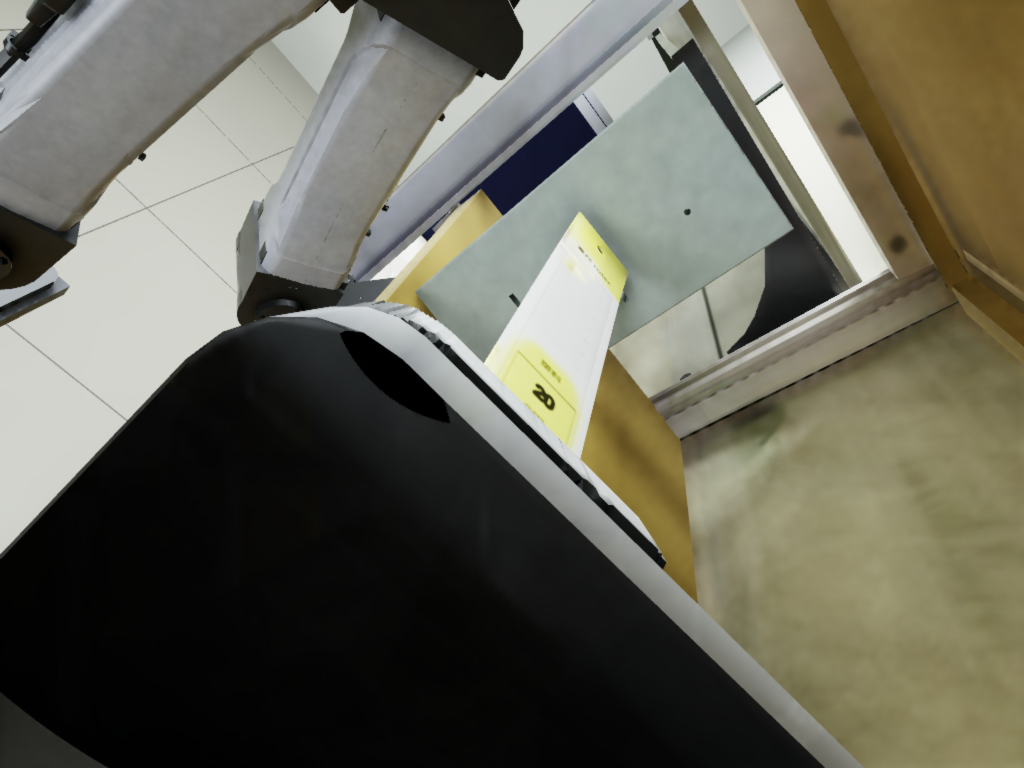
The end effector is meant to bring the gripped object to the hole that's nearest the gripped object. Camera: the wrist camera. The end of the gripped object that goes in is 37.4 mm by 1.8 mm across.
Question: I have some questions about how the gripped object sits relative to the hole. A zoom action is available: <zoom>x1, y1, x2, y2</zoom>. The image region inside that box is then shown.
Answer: <zoom>450, 100, 730, 380</zoom>
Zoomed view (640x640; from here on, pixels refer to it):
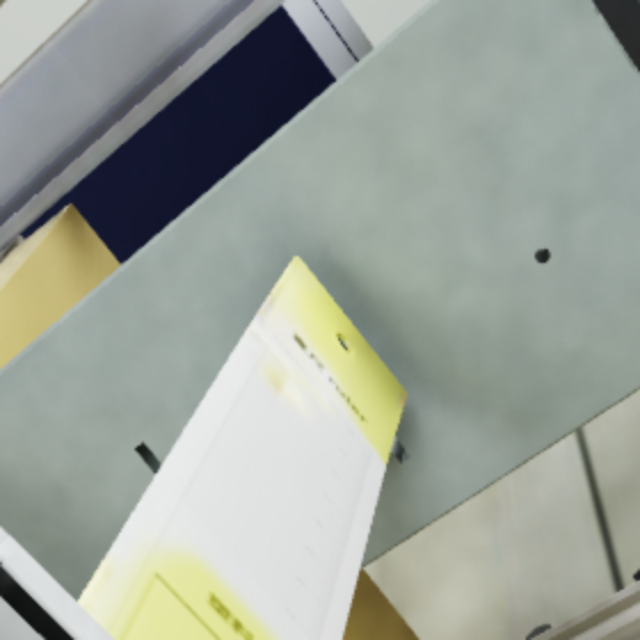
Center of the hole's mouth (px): (354, 391)
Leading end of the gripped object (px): (351, 326)
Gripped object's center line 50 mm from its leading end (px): (317, 410)
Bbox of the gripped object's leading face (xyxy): [294, 257, 407, 394]
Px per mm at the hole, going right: 4.6
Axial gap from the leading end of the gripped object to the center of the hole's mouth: 6.0 mm
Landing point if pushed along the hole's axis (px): (354, 320)
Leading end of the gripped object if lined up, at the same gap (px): (351, 399)

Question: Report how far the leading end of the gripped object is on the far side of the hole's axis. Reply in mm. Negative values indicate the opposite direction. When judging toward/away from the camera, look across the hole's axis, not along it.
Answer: -14.4

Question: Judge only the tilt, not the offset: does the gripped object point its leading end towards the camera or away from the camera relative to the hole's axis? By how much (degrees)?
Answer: Towards, 4°

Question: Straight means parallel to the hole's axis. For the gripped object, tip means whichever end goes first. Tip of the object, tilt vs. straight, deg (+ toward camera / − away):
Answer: 4°
